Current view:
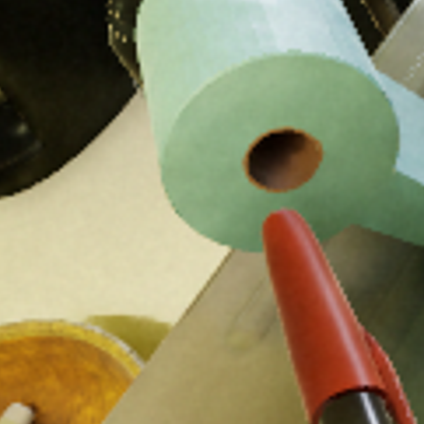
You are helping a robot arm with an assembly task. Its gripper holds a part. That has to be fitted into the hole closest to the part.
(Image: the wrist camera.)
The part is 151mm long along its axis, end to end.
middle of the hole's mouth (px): [283, 160]
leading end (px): [281, 223]
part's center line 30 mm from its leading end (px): [336, 373]
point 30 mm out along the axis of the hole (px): [325, 283]
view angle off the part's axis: 44 degrees
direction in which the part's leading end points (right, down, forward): [-0.29, -0.65, 0.70]
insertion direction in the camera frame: [-0.25, -0.60, 0.76]
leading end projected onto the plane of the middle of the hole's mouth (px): [266, 174]
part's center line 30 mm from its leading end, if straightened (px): [325, 364]

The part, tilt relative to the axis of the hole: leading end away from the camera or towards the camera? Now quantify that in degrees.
towards, 4 degrees

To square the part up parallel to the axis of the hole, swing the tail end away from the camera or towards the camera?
towards

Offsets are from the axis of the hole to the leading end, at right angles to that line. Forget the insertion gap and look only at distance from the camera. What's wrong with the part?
Too far from the camera.

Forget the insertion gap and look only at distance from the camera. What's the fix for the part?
Move it toward the camera.

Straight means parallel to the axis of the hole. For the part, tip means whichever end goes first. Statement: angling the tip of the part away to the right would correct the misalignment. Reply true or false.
true

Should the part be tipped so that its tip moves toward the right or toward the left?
Its tip should move toward the right.
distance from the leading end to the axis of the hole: 4 mm
